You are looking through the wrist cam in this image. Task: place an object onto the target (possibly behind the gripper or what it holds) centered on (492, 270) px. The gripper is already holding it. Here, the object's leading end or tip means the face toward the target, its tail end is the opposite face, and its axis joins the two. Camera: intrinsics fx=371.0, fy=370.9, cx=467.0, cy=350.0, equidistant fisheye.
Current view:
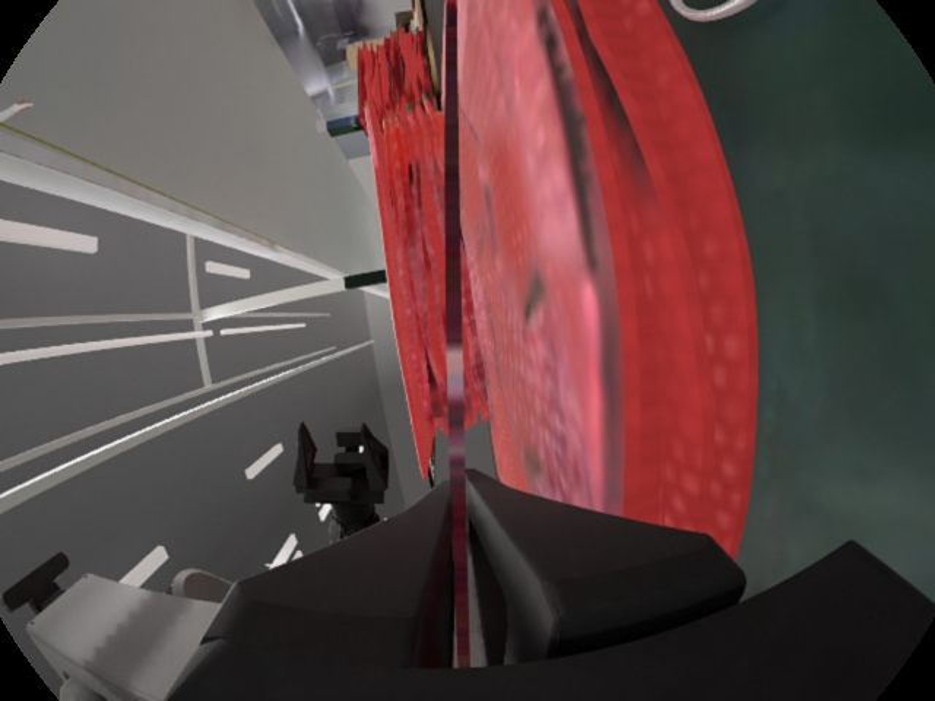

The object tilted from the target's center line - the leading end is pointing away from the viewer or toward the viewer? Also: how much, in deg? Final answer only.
Toward, 1 degree
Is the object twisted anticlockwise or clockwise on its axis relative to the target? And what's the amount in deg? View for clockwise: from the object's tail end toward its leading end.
Anticlockwise, 7 degrees
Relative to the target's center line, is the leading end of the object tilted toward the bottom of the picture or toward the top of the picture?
Down
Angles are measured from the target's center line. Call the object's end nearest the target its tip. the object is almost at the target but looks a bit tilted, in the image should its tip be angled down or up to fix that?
its tip should be angled up.
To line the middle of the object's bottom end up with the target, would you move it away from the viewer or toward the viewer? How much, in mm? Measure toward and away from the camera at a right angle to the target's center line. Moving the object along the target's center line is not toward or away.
Can't tell exactly from this view: probably between 18.0 mm toward and 4.0 mm toward. A closer look or another angle would help.
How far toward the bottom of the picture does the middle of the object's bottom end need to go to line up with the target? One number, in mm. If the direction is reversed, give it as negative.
-29.5
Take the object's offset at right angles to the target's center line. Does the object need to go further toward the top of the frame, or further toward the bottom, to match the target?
Further toward the top
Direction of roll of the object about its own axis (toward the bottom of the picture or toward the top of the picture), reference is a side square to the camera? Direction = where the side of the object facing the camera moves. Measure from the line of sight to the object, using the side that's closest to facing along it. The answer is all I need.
Up
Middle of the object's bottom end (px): (455, 346)
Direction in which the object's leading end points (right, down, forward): [1.00, -0.02, 0.05]
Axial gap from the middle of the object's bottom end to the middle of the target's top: 19.6 mm
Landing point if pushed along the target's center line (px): (500, 339)
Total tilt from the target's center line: 8 degrees
